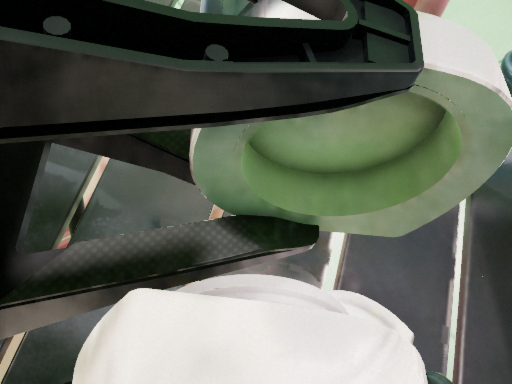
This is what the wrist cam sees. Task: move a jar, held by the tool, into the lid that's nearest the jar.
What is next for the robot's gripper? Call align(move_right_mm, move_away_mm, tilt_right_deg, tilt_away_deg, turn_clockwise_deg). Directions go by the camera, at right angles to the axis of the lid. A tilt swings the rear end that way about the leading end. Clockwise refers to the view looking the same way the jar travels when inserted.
align(20.0, -12.9, 0, 11, 0)
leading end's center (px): (247, 336)
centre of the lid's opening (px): (349, 162)
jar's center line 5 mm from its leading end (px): (248, 362)
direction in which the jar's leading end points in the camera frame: [-0.02, -0.72, 0.69]
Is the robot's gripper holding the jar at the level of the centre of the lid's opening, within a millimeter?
no
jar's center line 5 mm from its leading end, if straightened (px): (248, 364)
